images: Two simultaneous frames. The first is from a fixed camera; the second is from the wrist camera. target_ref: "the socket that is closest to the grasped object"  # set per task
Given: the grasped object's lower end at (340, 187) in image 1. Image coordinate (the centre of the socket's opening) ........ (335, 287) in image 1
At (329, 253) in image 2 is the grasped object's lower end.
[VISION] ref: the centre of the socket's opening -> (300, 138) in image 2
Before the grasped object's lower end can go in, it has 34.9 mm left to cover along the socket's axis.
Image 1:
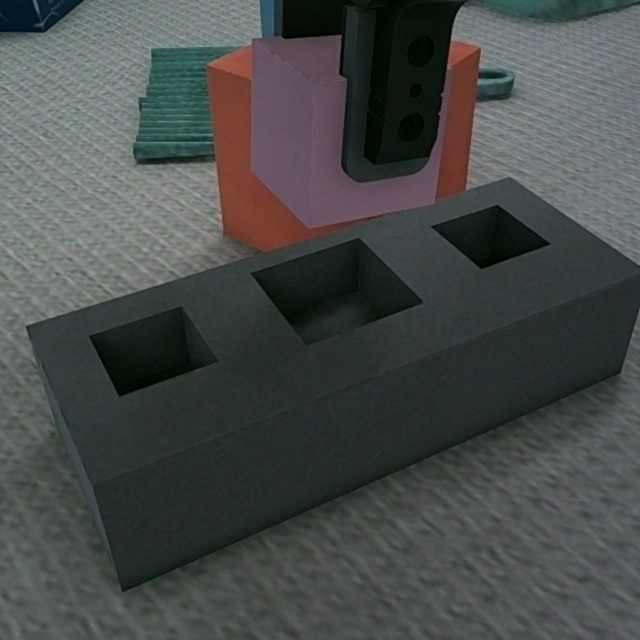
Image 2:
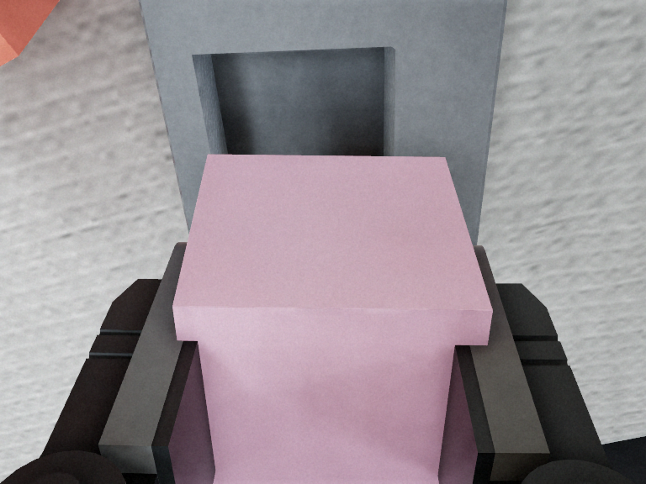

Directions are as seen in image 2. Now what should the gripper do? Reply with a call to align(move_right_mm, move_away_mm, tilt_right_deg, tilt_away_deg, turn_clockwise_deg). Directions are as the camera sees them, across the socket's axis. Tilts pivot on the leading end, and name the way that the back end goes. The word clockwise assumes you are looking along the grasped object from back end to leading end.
align(-4.3, -0.5, 3, 6, -2)

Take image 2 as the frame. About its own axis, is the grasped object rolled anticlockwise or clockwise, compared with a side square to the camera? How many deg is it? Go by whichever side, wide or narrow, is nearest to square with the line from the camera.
anticlockwise, 2°
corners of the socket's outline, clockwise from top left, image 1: (247, 272), (359, 237), (426, 302), (306, 345)
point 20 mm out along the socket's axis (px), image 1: (335, 227)
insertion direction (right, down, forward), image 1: [0.01, 0.78, 0.63]
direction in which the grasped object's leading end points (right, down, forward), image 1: [-0.05, 0.83, 0.56]
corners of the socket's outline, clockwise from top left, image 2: (192, 54), (396, 43), (392, 209), (220, 218)
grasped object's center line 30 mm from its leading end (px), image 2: (324, 391)
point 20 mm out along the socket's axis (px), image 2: (301, 197)
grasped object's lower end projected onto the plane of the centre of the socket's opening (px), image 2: (322, 140)
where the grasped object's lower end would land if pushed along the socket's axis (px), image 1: (340, 295)
